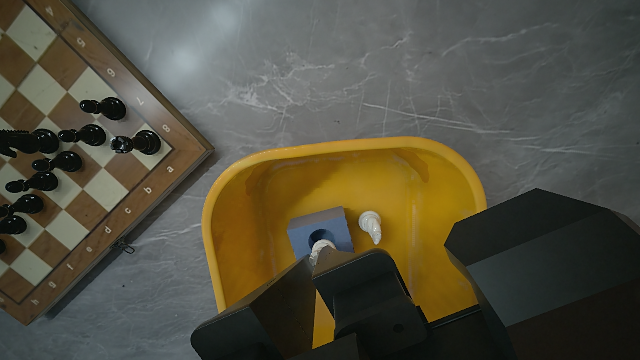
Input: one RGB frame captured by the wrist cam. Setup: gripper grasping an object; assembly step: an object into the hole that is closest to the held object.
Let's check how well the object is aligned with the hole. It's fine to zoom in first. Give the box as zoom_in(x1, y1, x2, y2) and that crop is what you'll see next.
zoom_in(270, 220, 370, 320)
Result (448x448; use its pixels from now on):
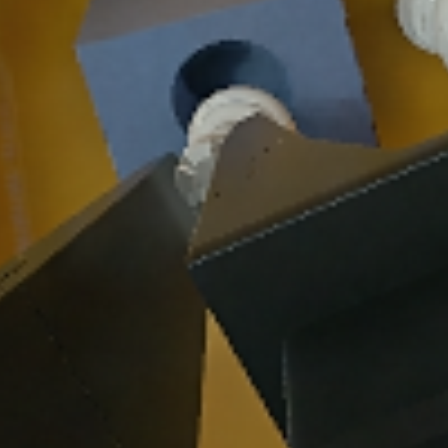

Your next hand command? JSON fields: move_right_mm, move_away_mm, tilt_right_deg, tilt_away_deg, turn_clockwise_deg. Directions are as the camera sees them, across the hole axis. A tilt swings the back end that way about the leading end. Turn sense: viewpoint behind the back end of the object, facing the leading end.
{"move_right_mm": -1.8, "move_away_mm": -5.7, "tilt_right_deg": 10, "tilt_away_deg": 19, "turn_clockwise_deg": 0}

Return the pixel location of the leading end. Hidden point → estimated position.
(244, 141)

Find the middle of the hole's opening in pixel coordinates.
(232, 97)

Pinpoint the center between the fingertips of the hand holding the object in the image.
(223, 154)

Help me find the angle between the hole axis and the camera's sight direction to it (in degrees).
27°

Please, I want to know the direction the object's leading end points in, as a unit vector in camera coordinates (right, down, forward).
[0.18, 0.11, 0.98]

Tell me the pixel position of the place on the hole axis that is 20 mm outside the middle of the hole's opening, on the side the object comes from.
(233, 158)

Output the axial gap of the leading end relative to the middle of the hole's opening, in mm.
4.8 mm

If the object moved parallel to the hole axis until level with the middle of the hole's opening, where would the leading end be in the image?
(243, 127)
